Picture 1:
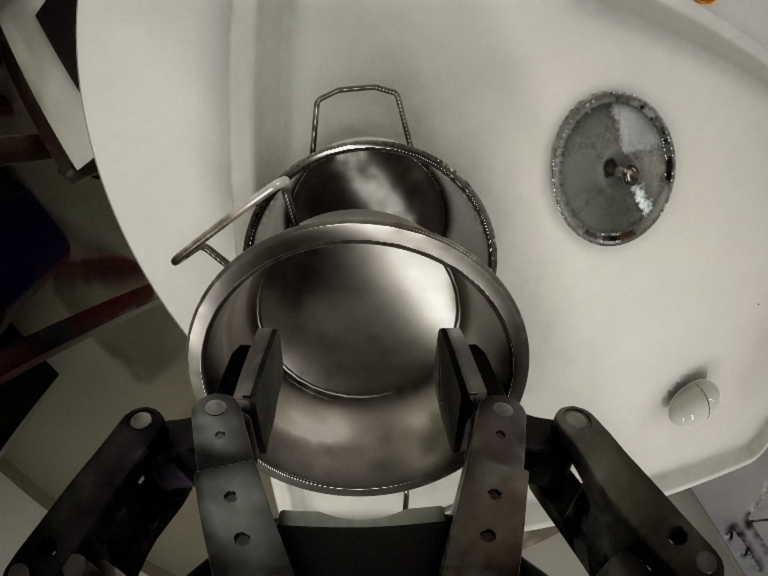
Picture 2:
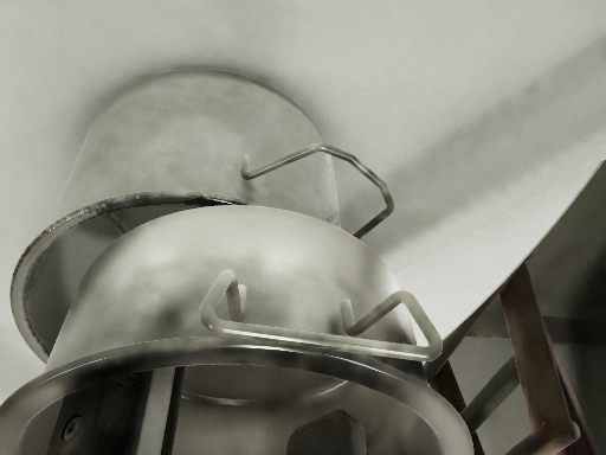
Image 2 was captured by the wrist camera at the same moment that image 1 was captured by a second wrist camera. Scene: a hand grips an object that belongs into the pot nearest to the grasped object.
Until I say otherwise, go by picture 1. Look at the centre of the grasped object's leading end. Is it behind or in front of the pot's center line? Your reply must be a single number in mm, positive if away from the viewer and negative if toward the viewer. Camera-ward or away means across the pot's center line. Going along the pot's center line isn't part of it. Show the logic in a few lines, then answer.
Picture 1: leading end at [358, 317], pot at [370, 274]
Picture 2: leading end at [244, 317], pot at [192, 328]
Let g be the gap along the axis, d the offset away from picture 1's camera, and s the offset to the right in picture 1
s ≈ -5.1 mm
In picture 1 it looks 15.9 mm out along the axis: 0.41 g + 0.91 d + 0.04 s = 15.9
In picture 2 it looks -4.3 mm out along the axis: 0.79 g - 0.51 d - 0.34 s = -4.3
Solving: g = 2.9 mm, d = 16.4 mm
Final answer: 16.4

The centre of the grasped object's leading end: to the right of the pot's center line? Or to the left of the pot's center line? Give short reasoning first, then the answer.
Leading end at [358, 317], pot at [370, 274]
Gap along the axis ≈ 2.8 mm
Pushed straight in, it lands at [358, 314]
Its miss has a component of 13.6 px to the left
Scale that way ≈ 2.67 px/mm
Offset = 13.6 / 2.67 = 5.1 mm
Final answer: Left

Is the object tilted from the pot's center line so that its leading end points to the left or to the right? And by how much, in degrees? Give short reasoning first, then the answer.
Leading end at [358, 317]
50 mm back along its center line: [357, 408]
If it were straight, that would be at [359, 409]
The difference has a component of 1.1 px to the left
At about 3.68 px/mm, that's 1.1 / 3.68 = 0.3 mm
Its rear end leans asin(0.3 / 50) = 0° that way
Final answer: 0°
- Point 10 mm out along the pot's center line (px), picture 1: [371, 286]
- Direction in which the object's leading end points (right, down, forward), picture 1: [-0.05, -0.43, 0.90]
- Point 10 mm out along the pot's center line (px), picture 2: [188, 358]
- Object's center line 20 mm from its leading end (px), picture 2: [240, 382]
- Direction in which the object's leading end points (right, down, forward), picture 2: [-0.03, -0.68, 0.73]
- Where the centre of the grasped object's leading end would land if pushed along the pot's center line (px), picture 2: [245, 309]

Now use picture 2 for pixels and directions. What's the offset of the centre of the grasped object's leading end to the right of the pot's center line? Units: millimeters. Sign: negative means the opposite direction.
13.9

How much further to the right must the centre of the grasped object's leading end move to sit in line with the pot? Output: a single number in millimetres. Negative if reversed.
-13.9

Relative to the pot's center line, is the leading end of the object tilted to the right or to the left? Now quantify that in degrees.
0°
